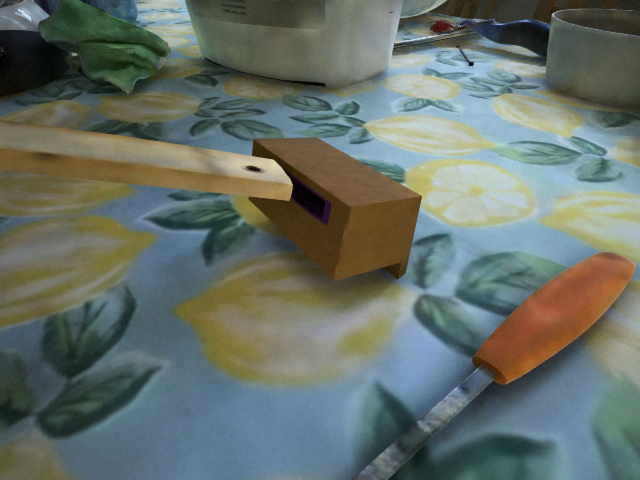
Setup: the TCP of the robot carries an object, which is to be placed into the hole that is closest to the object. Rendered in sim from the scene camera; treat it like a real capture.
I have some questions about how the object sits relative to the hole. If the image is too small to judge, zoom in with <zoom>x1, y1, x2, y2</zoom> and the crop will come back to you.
<zoom>0, 50, 370, 420</zoom>
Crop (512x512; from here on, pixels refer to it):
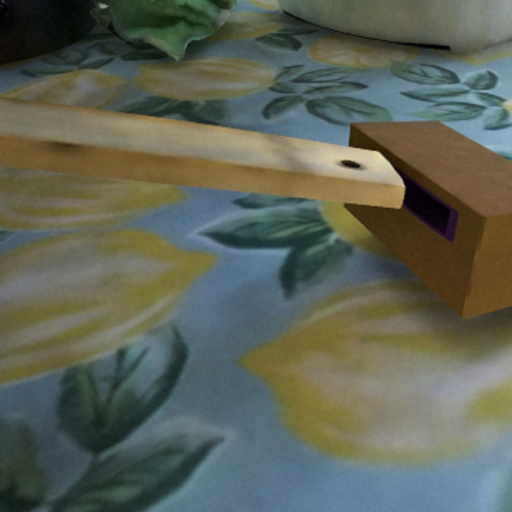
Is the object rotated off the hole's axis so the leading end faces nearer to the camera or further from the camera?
nearer
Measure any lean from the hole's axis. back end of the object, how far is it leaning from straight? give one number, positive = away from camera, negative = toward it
+9.3°
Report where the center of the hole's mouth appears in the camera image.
[418, 201]
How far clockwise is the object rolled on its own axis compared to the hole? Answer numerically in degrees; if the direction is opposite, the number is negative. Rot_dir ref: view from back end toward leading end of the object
0.1
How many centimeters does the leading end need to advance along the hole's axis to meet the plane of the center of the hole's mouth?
0.42 cm
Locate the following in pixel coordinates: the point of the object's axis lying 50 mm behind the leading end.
[189, 152]
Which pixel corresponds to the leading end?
[394, 180]
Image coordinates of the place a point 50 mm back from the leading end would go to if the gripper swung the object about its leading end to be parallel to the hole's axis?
[196, 198]
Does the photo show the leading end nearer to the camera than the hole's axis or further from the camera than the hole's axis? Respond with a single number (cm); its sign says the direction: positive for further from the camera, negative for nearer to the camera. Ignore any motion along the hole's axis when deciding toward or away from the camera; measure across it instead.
0.44
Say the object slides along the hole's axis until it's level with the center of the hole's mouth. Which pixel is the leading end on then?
[407, 178]
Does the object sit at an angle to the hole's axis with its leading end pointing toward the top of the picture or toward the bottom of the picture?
down
